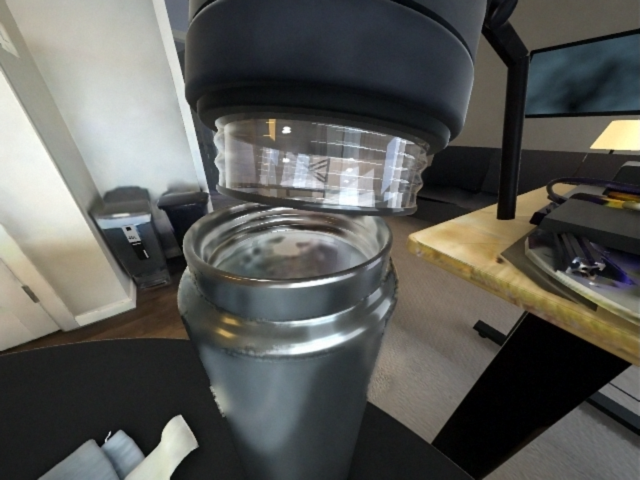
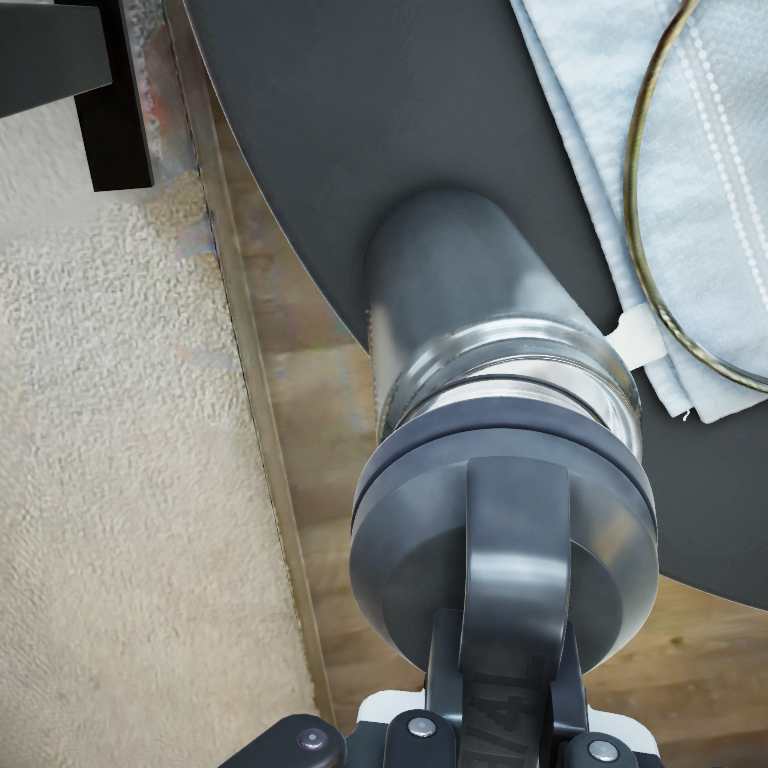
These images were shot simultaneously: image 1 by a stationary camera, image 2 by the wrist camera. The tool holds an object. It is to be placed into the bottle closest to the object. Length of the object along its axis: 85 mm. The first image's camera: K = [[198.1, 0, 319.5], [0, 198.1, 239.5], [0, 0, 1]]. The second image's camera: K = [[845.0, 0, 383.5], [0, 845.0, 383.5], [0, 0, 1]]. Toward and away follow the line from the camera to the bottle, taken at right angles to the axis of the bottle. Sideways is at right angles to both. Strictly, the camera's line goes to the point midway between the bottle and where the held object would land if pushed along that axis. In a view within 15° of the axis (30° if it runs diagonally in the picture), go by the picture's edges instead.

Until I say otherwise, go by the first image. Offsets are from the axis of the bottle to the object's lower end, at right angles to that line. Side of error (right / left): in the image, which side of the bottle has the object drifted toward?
Right

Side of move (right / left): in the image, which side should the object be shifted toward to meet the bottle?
Left

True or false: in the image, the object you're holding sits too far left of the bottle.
False

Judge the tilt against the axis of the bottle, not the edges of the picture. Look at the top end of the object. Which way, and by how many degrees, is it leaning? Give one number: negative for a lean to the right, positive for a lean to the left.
-5.5°

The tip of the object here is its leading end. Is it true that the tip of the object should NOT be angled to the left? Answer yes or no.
yes

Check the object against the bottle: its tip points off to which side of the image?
Left

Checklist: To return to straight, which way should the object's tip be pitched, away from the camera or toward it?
The tip should be pitched 10.6° away from the camera.

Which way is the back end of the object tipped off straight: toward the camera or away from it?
The back end is tipped away from the camera.

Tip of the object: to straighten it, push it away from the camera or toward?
Away
